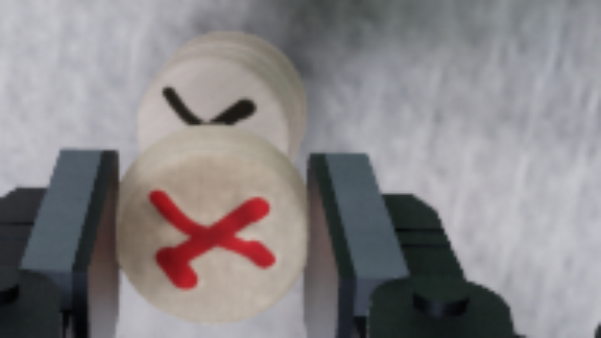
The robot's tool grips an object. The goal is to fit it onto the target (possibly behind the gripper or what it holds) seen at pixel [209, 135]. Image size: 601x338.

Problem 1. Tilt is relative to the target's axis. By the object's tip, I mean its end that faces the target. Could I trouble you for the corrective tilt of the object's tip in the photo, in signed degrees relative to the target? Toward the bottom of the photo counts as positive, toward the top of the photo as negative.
+8.6°

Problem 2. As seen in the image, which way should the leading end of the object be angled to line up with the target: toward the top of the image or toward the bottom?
bottom

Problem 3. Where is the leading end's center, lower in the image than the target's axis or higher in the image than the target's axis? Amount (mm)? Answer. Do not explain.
lower, 2.8 mm

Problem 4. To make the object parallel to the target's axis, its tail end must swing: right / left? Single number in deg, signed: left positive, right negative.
14.7

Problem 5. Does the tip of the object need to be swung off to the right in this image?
Yes.

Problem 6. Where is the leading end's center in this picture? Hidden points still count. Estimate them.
(212, 207)

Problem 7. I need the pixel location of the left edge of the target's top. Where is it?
(133, 129)

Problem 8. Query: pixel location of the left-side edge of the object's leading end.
(119, 209)

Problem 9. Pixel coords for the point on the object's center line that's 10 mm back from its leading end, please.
(211, 242)

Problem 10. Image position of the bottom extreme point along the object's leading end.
(211, 289)

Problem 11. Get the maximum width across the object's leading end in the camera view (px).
187 px

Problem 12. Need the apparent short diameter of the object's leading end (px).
169 px

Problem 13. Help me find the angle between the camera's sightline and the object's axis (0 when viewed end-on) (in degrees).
24.9°

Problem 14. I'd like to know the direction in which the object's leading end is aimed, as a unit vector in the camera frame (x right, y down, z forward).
[0.06, -0.37, 0.93]

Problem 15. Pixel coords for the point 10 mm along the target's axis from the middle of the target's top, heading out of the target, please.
(190, 151)

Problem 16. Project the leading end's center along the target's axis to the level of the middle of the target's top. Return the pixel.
(260, 158)

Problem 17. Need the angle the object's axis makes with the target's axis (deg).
17.2°
